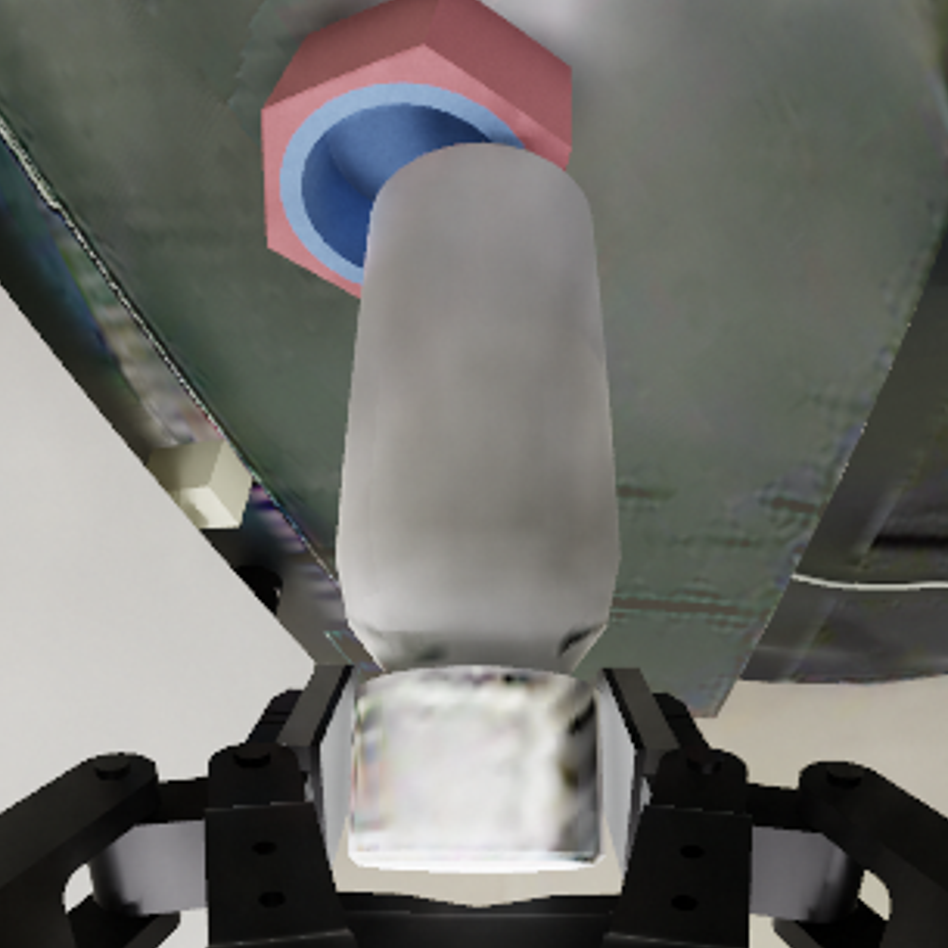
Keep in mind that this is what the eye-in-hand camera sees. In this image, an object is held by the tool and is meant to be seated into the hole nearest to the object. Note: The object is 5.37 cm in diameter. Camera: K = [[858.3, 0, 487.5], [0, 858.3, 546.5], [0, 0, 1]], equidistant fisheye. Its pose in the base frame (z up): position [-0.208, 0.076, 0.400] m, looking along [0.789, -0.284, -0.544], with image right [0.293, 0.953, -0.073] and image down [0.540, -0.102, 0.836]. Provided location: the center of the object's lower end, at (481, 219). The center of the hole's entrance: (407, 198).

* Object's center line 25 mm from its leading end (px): (480, 295)
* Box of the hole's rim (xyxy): [301, 103, 517, 280]
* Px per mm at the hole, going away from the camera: 3.2
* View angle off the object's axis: 44°
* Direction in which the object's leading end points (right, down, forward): [0.00, -0.91, 0.41]
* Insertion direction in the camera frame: [0.07, -0.84, 0.54]
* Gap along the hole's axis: 8 mm
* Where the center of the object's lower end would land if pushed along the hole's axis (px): (483, 200)
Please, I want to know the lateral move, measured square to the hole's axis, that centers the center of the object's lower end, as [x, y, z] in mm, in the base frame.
[-5.9, -18.5, 0.0]
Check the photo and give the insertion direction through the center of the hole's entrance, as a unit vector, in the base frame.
[0.00, 0.00, -1.00]
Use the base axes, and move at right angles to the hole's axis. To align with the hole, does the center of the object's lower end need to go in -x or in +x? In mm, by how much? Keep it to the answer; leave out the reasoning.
6 mm -x
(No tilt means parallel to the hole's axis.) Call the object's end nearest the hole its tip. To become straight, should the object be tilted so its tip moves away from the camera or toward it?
It should be tilted so its tip moves away from the camera.
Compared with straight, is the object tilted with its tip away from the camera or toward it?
It's tilted with its tip toward the camera.
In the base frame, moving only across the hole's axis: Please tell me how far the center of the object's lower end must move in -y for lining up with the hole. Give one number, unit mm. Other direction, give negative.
+19
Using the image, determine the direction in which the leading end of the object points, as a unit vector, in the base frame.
[-0.17, -0.02, -0.98]
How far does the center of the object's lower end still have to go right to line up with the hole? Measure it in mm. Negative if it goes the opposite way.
-19
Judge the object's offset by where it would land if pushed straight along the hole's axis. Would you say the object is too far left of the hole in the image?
No
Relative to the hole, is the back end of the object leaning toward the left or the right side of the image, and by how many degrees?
Toward the right side, 6 degrees
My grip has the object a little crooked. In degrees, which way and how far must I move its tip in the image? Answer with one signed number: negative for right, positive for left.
-6°
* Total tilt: 10°
